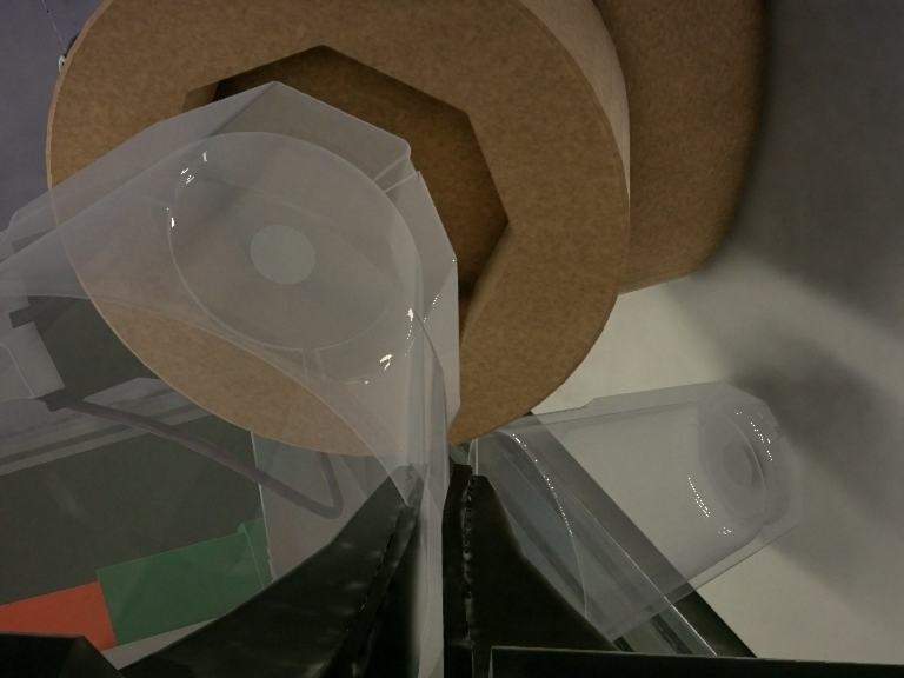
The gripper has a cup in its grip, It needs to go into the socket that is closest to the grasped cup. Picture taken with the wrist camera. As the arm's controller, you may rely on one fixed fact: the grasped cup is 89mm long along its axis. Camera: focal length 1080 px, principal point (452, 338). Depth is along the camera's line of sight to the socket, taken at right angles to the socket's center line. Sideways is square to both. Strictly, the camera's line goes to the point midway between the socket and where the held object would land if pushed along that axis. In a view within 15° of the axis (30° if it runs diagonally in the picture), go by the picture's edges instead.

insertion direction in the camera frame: [0.13, -0.55, 0.83]
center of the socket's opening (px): (330, 228)
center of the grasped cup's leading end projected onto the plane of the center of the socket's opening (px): (299, 224)
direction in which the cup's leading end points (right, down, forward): [0.11, -0.53, 0.84]
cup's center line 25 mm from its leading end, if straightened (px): (250, 313)
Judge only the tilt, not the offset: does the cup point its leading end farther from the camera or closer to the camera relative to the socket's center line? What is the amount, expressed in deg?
1 degree farther
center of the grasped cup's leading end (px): (287, 245)
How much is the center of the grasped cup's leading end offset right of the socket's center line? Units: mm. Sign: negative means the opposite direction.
-6.0
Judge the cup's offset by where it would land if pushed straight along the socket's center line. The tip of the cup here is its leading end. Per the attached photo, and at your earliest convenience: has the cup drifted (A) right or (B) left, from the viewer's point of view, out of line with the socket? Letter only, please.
B
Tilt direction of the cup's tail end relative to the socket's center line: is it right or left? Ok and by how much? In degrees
1 degree right
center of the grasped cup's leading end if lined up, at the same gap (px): (320, 251)
